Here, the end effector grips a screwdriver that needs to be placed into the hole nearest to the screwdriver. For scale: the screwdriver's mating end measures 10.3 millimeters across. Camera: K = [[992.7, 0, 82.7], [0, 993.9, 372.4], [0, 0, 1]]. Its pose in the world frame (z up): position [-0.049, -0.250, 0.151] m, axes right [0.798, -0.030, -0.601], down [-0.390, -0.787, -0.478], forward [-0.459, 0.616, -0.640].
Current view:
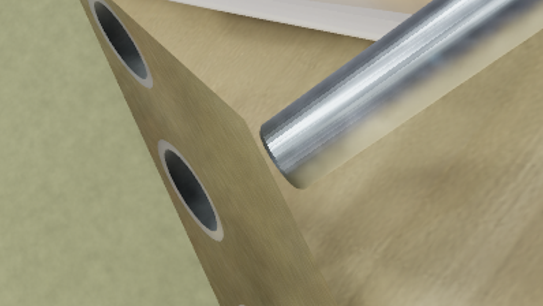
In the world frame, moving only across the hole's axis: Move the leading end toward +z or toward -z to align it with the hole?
+z

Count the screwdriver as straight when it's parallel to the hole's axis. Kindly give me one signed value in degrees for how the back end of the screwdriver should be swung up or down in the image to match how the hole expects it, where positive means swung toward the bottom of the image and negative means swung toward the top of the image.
+3.2°

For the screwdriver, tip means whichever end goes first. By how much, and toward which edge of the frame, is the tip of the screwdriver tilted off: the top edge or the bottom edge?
3.2° toward the bottom edge

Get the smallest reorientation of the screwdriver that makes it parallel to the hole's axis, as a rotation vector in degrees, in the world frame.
[0, 4, 0]

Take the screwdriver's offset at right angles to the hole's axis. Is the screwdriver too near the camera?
No

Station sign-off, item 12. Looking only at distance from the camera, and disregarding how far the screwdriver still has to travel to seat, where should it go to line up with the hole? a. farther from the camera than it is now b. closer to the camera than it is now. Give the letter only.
b

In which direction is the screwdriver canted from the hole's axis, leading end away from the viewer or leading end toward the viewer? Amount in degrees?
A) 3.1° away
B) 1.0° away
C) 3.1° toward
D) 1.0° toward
A

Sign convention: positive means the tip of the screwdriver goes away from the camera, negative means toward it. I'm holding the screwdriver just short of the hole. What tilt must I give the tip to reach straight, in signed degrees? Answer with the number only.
-3.1

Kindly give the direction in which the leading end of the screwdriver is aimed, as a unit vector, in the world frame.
[-0.99, -0.08, -0.08]

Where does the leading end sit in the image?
[280, 159]

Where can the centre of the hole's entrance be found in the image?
[191, 190]

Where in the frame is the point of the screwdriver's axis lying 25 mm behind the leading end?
[453, 37]

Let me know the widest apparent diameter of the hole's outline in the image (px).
95 px

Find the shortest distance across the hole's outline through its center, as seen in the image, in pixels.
22 px

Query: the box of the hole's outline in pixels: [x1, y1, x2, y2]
[164, 149, 217, 231]

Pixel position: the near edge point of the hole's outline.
[181, 196]

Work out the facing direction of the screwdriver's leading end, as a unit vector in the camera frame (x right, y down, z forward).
[-0.74, 0.49, 0.45]

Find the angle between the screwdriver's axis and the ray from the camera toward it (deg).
78.8°

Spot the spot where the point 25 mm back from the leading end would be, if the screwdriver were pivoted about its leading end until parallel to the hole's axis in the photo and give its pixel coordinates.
[459, 47]
